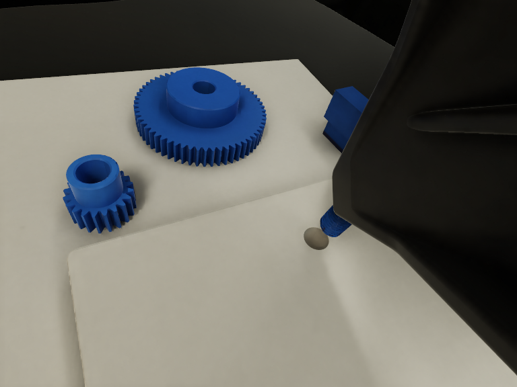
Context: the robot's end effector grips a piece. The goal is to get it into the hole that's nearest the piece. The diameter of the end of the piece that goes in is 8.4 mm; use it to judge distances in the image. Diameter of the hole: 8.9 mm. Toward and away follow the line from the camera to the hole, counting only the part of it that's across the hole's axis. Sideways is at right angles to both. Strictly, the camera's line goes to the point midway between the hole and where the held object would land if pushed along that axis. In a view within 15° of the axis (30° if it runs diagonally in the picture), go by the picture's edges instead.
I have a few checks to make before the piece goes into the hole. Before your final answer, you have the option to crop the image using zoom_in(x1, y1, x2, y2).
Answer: zoom_in(270, 170, 370, 270)
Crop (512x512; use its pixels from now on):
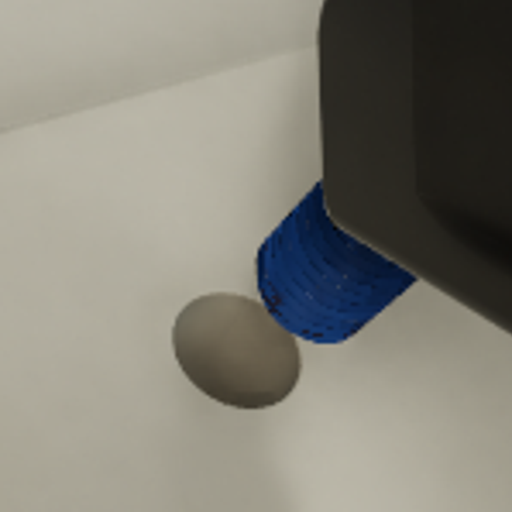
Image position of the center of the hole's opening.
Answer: (237, 348)
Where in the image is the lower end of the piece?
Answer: (311, 284)
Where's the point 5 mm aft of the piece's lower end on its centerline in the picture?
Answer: (344, 252)
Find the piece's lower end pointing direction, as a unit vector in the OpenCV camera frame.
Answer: [-0.21, 0.48, 0.85]
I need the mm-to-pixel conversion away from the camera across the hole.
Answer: 11.6
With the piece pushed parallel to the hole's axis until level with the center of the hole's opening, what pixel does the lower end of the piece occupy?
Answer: (267, 350)
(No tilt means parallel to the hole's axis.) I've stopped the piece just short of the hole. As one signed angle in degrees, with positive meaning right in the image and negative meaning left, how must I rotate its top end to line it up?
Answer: -6°
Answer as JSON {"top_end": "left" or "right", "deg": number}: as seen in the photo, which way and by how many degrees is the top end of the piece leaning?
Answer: {"top_end": "right", "deg": 6}
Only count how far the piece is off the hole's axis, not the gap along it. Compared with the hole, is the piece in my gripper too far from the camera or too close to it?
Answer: It's too far from the camera.
